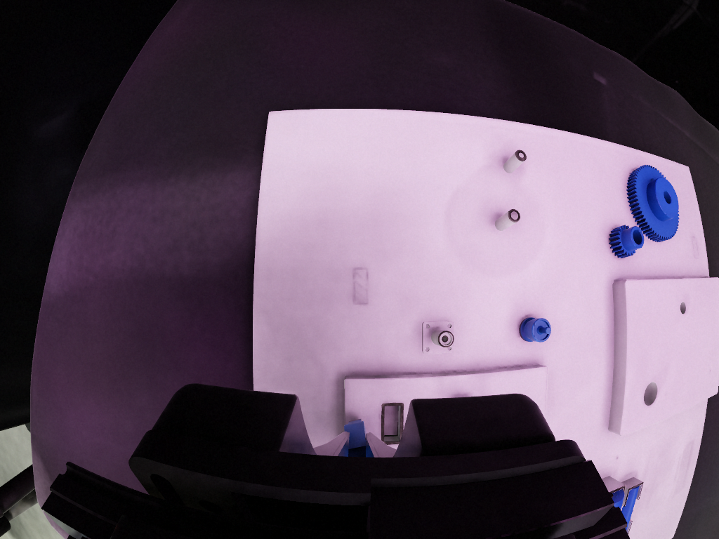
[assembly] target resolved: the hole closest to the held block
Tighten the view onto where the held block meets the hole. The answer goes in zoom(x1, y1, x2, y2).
zoom(290, 370, 410, 490)
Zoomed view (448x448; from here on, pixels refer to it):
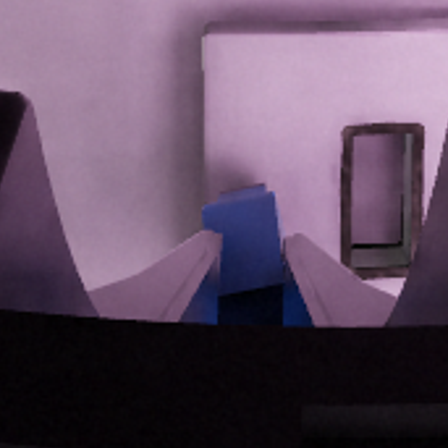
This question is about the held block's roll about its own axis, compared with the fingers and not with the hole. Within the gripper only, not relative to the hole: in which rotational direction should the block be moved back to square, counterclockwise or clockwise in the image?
Clockwise
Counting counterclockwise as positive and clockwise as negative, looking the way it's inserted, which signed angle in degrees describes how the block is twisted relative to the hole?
14°
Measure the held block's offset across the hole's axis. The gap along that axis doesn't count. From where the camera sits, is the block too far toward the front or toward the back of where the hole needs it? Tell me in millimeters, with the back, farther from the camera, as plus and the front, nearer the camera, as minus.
+1.6 mm
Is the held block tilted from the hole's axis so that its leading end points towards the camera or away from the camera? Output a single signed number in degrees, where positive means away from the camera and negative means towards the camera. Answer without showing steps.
0
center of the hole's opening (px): (382, 202)
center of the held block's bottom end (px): (258, 247)
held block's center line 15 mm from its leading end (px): (257, 288)
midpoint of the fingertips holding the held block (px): (249, 257)
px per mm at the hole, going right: 7.2
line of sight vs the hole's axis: 20°
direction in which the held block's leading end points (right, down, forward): [0.00, 0.14, 0.99]
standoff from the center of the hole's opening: 3.8 mm
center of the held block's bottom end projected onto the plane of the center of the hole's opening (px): (257, 238)
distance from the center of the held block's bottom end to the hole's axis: 18.0 mm
